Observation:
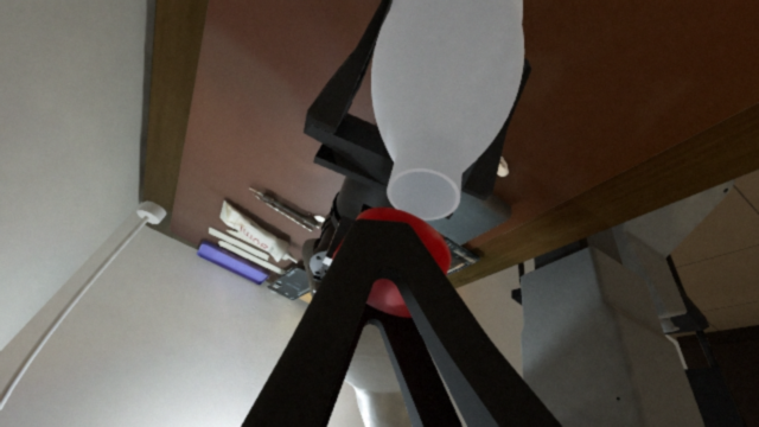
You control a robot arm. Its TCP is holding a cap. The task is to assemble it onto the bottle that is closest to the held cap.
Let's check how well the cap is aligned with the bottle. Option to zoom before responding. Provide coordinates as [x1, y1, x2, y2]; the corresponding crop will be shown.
[350, 130, 540, 320]
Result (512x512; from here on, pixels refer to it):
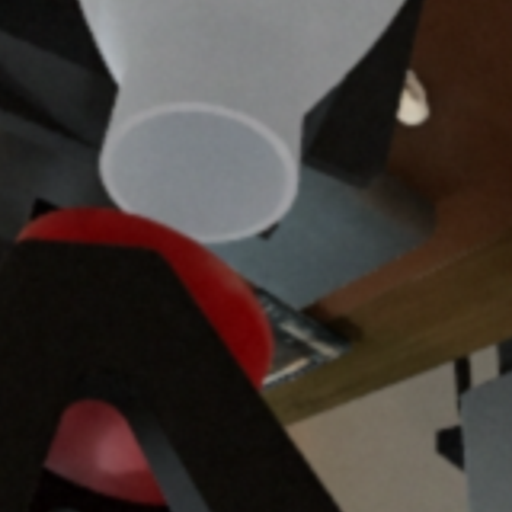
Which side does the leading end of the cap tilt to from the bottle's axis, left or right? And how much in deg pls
12.2 degrees right
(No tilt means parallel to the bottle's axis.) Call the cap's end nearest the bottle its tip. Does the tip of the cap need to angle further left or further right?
Further left
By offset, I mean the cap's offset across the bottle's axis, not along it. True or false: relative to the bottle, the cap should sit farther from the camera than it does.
False
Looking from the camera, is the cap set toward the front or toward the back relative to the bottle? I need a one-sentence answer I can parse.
It is set toward the back.
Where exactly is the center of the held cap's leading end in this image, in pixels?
(137, 309)
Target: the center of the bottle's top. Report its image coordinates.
(196, 178)
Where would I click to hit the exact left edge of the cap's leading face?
(13, 258)
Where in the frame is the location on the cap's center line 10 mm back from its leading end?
(101, 379)
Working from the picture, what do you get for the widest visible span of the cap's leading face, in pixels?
282
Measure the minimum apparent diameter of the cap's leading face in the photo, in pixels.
160
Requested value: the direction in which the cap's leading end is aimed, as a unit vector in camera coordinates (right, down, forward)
[0.42, -0.67, 0.61]
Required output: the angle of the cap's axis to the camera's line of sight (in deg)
55.5
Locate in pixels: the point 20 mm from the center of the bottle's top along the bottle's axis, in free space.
(172, 307)
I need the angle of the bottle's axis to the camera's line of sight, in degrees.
46.0
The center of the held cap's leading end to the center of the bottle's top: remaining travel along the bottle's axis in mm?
20.3 mm
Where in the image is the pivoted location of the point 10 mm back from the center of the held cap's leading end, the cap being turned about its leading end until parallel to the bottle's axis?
(121, 385)
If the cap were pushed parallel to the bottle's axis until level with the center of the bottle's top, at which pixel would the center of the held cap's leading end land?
(166, 179)
